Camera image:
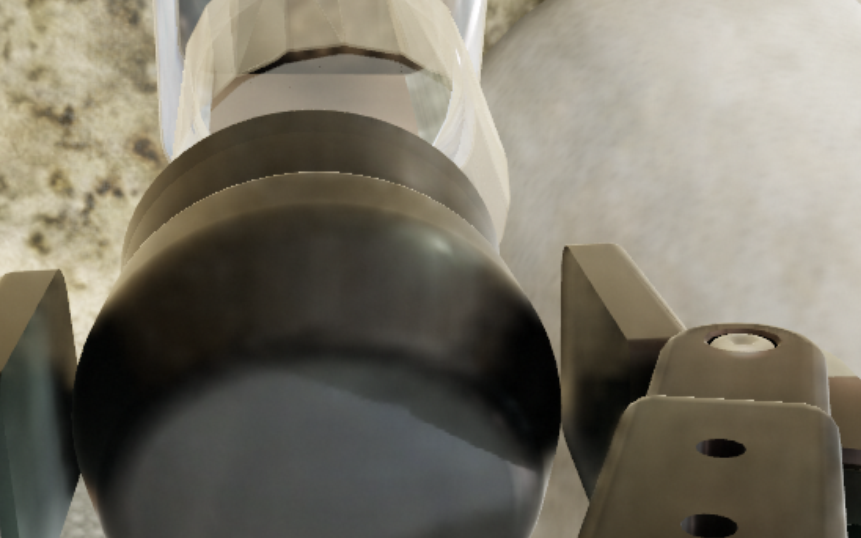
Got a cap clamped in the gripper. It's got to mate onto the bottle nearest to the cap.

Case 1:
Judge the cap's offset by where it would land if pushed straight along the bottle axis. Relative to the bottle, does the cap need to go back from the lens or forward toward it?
Forward toward the lens, 5.9 mm.

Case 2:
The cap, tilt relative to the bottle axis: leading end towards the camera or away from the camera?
Towards

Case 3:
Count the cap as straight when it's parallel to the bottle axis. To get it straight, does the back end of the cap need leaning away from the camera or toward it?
Toward the camera

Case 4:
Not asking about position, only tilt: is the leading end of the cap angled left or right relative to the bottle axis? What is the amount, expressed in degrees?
Right, 0.6°

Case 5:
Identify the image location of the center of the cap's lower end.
(311, 279)

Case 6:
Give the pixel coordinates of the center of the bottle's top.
(340, 214)

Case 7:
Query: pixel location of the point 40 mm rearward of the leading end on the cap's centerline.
(322, 500)

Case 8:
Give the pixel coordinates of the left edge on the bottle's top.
(171, 229)

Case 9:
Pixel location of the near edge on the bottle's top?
(328, 54)

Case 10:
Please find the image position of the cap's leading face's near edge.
(295, 108)

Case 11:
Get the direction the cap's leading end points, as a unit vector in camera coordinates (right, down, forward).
[-0.06, -0.57, 0.82]

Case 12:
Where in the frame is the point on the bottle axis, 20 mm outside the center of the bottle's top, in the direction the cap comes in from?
(350, 299)

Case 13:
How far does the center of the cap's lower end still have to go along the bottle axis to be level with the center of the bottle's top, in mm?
5.5 mm

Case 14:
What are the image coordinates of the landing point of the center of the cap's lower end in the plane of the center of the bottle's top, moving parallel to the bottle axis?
(310, 257)
